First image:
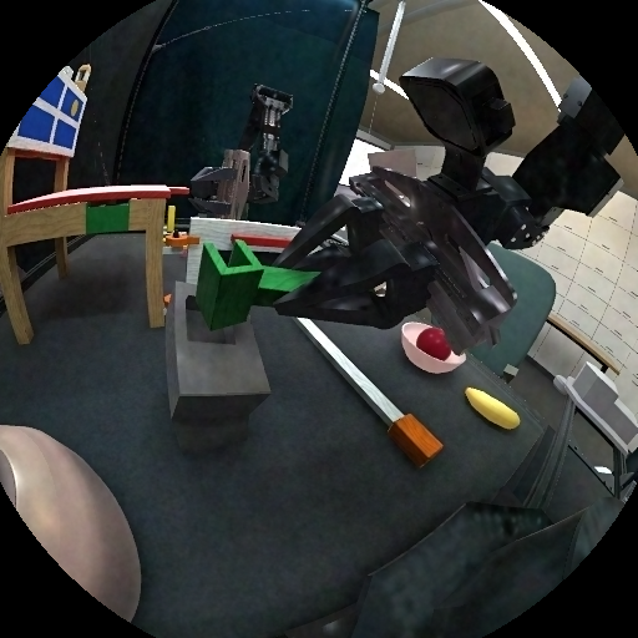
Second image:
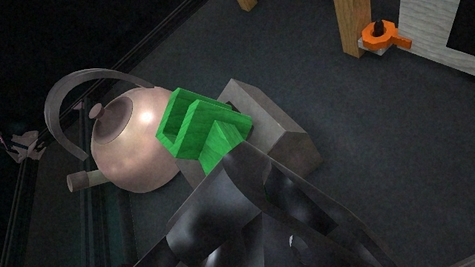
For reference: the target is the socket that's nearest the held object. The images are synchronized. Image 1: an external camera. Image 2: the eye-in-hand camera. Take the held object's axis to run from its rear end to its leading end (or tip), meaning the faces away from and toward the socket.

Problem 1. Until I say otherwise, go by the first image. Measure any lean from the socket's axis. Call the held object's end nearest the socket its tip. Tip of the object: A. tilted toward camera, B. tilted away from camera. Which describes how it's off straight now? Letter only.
B
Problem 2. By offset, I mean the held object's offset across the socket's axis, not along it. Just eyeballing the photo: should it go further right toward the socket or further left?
It should go further left.
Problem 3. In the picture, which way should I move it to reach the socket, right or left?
left
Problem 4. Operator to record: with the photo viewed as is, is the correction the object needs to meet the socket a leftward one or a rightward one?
Leftward
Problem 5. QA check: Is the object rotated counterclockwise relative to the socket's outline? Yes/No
Yes
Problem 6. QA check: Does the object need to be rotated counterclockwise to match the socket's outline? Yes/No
No
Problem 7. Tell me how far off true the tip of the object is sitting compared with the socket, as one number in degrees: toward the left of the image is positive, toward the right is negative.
-10°
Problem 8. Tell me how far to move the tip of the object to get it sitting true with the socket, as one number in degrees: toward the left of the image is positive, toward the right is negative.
10°
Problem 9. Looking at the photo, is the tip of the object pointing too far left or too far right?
It's pointing too far right.
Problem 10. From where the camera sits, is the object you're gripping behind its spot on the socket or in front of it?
Behind
